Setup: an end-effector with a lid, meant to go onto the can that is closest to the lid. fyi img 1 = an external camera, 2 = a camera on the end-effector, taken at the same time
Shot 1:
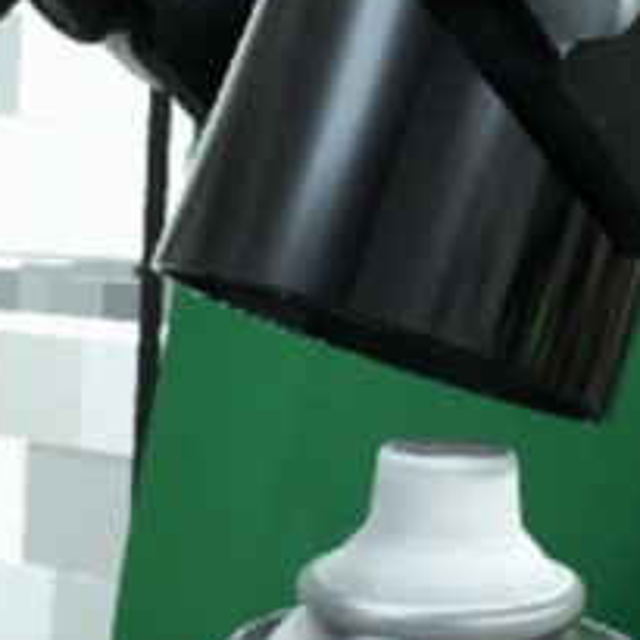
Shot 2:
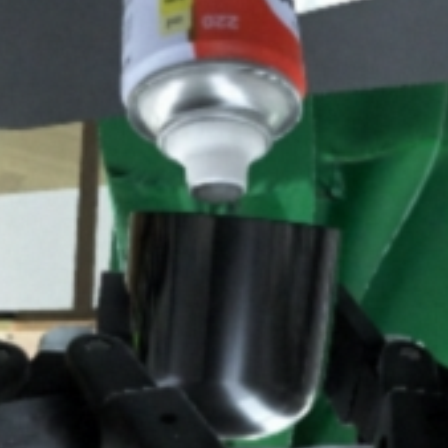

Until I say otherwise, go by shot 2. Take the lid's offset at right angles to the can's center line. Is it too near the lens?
Yes
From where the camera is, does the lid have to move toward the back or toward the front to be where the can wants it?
back
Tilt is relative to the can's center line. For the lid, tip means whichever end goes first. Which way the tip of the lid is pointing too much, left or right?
It points too much to the right.
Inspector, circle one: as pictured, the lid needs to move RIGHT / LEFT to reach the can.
Left
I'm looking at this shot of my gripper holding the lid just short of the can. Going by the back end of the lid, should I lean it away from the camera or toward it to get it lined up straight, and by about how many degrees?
Toward the camera, 17.3°
